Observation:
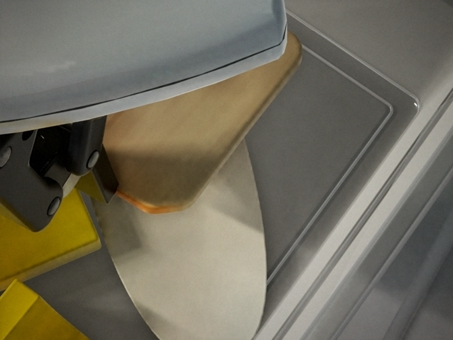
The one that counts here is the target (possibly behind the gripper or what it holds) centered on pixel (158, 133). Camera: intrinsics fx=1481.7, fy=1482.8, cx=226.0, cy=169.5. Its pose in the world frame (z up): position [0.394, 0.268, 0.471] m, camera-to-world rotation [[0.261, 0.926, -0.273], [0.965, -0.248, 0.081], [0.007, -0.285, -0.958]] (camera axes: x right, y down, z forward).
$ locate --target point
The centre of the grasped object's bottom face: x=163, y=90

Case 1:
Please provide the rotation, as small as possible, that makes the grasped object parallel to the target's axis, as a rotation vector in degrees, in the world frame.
[0, 1, 0]
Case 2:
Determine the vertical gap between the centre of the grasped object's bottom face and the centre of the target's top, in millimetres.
30.2 mm
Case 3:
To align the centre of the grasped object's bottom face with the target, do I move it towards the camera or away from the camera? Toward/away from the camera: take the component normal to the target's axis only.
Towards
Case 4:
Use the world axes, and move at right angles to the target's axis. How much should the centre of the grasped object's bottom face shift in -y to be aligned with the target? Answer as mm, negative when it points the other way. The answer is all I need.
3.7
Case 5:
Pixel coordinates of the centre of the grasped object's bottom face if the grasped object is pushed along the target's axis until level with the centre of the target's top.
x=166, y=121
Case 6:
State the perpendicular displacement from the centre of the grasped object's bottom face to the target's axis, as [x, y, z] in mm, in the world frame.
[3.4, -3.7, 0.0]
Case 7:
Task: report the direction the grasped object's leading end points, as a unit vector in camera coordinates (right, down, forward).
[0.00, 0.31, 0.95]
